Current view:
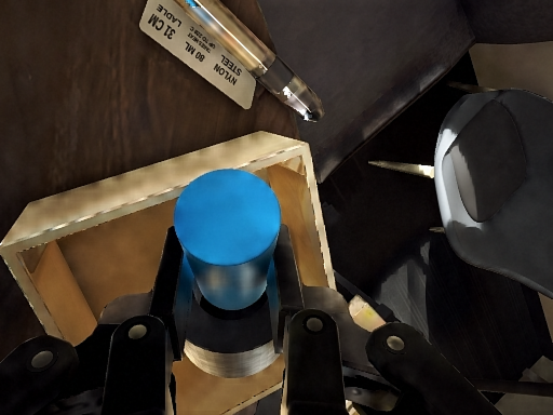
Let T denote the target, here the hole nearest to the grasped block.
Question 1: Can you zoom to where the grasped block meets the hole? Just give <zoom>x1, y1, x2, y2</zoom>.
<zoom>160, 120, 440, 400</zoom>
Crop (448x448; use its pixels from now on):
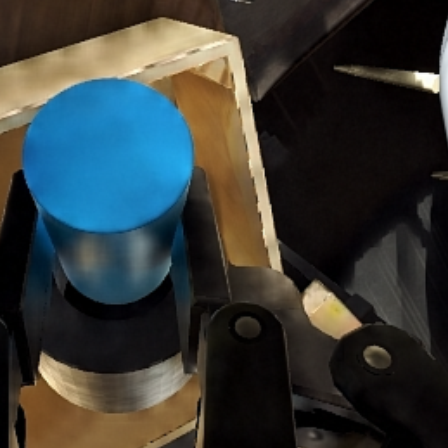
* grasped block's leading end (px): (117, 247)
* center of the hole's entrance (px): (116, 259)
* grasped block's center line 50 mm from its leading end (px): (111, 172)
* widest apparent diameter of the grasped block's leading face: 114 px
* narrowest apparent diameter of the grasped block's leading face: 109 px
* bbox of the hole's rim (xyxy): [53, 205, 179, 320]
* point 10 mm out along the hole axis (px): (115, 242)
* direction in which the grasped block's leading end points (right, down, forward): [-0.08, 0.44, 0.89]
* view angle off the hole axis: 25°
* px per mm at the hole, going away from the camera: 3.4
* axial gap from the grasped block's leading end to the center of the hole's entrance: 6 mm
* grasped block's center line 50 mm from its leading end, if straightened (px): (109, 130)
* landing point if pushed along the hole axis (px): (118, 258)
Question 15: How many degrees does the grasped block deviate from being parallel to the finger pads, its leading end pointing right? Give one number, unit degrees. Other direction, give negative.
1
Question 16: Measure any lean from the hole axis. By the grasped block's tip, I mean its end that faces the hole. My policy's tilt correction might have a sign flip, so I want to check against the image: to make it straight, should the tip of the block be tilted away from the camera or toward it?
The tip should be tilted toward the camera.
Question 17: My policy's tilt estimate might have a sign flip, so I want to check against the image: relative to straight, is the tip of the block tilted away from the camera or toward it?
The tip is tilted away from the camera.
